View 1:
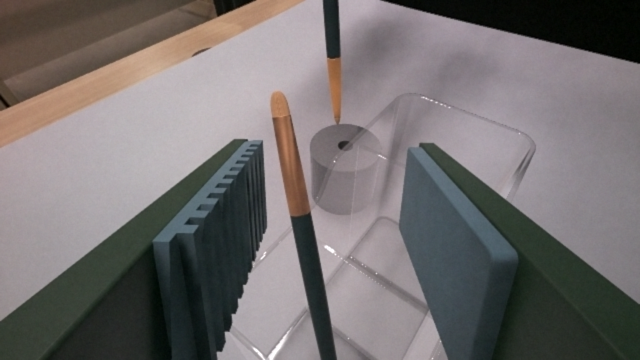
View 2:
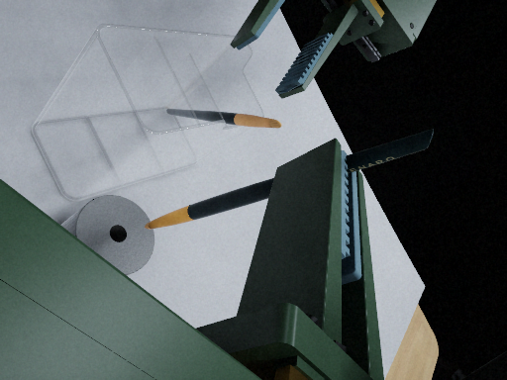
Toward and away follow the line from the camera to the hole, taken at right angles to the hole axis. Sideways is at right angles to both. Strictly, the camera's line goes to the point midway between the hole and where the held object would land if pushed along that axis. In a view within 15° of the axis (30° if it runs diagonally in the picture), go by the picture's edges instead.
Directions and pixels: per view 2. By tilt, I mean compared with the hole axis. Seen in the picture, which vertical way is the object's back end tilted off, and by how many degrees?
Down, 8°
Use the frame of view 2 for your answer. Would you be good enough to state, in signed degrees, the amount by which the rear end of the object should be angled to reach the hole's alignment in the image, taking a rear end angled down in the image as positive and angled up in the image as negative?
-8°
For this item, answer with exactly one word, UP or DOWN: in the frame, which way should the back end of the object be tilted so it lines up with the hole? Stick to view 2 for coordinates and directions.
UP
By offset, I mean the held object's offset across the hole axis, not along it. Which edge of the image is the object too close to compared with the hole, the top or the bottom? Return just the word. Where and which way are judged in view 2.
bottom
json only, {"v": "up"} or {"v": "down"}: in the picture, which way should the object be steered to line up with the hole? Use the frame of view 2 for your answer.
{"v": "up"}
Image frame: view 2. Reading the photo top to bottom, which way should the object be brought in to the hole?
Toward the top
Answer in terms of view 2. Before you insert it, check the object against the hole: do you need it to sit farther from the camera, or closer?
Closer
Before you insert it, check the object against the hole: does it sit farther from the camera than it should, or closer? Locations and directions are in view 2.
Farther
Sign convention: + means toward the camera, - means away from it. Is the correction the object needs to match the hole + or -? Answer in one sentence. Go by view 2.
The correction is +.
